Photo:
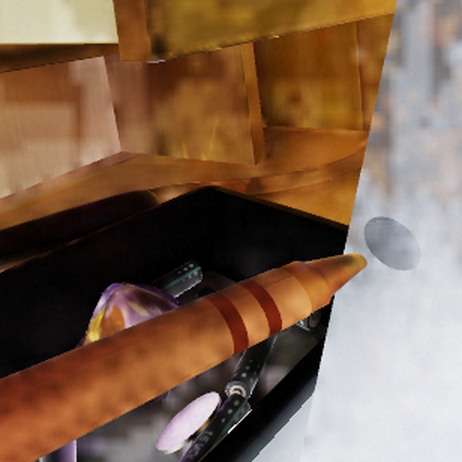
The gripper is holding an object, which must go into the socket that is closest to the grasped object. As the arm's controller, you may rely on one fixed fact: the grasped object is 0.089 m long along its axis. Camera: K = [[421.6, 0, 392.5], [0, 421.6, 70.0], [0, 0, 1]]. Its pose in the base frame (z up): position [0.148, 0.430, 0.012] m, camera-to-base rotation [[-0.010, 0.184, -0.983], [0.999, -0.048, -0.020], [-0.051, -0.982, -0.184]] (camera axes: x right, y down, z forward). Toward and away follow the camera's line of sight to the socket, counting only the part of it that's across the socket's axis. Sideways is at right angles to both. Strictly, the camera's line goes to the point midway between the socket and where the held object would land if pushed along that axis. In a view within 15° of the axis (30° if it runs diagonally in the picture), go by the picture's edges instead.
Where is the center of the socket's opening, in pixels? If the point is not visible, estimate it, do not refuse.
[390, 242]

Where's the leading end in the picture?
[360, 258]

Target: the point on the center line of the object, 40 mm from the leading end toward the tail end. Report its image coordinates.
[91, 382]

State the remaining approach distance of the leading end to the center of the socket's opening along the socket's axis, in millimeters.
3 mm

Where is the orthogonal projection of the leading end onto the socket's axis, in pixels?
[377, 244]

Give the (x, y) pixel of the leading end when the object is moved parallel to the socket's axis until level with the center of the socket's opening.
[373, 256]

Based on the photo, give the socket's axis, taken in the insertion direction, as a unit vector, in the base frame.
[-0.68, 0.63, -0.37]

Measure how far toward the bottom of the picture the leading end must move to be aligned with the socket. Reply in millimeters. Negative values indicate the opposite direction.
-2

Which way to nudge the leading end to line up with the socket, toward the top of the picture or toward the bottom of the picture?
Up

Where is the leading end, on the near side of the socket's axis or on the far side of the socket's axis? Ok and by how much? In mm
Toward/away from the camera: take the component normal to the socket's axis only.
Far side, 5 mm

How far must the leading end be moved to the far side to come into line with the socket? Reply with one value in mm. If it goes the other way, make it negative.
-5

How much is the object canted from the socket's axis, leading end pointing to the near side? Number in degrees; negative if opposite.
7

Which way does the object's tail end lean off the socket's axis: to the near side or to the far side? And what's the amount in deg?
Far side, 7 degrees

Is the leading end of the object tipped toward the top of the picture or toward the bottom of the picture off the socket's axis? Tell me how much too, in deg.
Up, 12 degrees

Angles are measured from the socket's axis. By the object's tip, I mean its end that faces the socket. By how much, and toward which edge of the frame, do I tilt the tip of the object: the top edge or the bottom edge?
12° toward the bottom edge
